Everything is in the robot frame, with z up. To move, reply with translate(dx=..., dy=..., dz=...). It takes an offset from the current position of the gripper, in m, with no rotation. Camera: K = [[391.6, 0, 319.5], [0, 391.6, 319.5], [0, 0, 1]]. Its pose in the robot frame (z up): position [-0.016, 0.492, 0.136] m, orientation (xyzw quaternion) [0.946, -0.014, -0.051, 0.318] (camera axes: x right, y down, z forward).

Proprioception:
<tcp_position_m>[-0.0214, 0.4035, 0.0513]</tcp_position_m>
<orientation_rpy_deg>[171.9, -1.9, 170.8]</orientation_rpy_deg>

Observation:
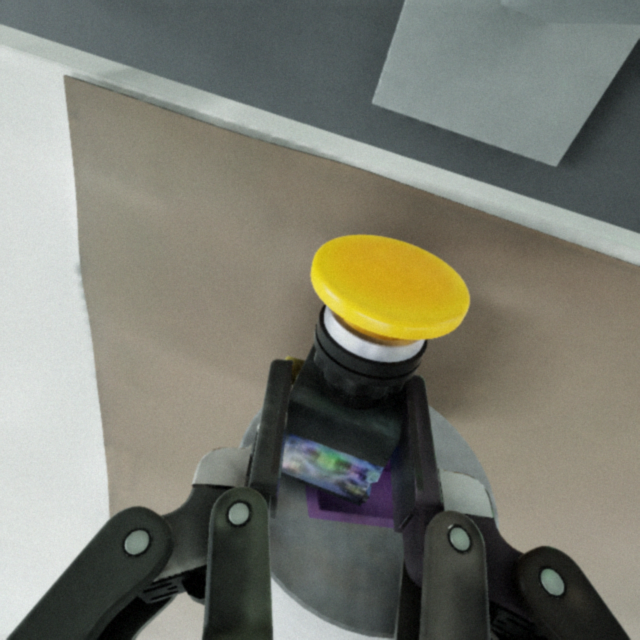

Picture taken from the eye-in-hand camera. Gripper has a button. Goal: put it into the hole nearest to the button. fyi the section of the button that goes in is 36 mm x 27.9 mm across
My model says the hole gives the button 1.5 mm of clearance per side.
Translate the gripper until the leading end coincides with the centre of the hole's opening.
translate(dx=0.0144, dy=-0.0050, dz=0.0030)
